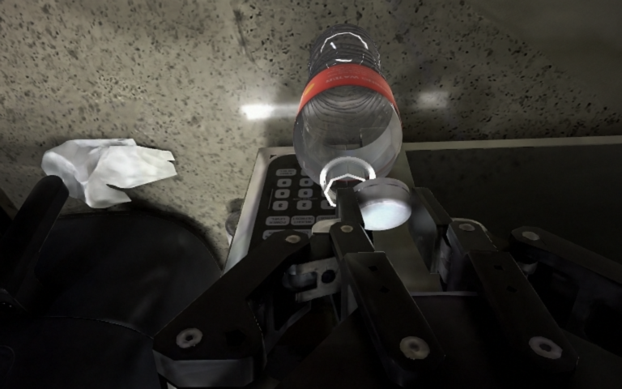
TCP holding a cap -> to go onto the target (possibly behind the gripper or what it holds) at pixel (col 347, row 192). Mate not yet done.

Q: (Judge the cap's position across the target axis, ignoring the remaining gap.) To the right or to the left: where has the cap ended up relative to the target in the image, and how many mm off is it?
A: To the right, 14.4 mm
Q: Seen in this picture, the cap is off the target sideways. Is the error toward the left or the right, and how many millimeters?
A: Toward the right, 14.4 mm
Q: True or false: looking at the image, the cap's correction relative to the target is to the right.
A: False
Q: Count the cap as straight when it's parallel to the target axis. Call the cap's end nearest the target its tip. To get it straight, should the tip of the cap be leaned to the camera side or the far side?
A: Lean it 17° to the far side.
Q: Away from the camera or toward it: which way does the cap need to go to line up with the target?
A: away
